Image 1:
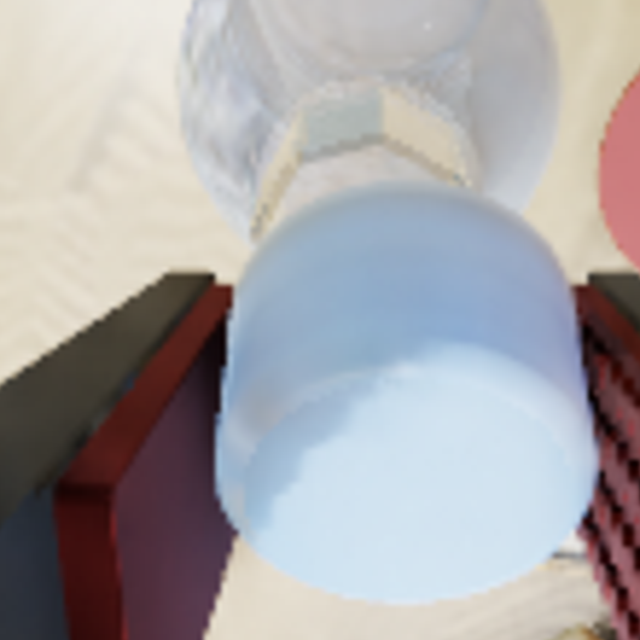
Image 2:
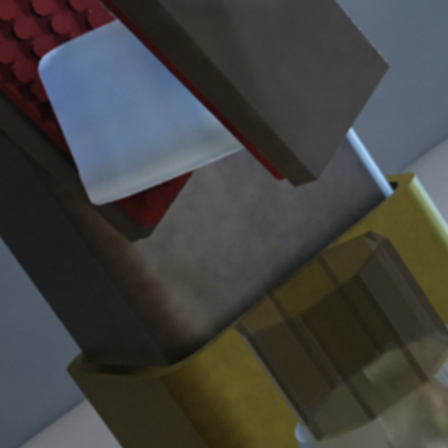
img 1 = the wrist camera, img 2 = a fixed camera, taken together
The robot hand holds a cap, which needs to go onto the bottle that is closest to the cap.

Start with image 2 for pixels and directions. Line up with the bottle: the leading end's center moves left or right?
right
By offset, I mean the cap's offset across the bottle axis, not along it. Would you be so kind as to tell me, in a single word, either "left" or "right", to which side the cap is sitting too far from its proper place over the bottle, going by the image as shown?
left
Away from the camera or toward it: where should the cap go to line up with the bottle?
Toward it
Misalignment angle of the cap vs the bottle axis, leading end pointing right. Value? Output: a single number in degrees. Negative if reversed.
-11
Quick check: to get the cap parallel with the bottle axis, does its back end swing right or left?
left
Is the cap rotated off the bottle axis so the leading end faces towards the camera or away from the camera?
towards
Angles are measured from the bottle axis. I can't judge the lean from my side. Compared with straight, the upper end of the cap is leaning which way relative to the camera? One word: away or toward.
away
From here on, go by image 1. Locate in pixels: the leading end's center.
(403, 321)
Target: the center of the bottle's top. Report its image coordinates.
(367, 248)
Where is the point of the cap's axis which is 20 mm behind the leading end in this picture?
(406, 477)
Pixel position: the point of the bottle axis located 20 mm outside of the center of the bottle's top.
(365, 327)
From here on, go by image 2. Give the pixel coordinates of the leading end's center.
(198, 165)
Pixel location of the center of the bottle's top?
(309, 283)
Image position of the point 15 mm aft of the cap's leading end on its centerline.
(156, 67)
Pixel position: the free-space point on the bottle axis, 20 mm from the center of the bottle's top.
(233, 169)
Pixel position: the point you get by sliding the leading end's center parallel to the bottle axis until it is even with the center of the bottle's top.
(286, 295)
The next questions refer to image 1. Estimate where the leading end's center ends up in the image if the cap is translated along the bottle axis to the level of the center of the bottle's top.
(399, 230)
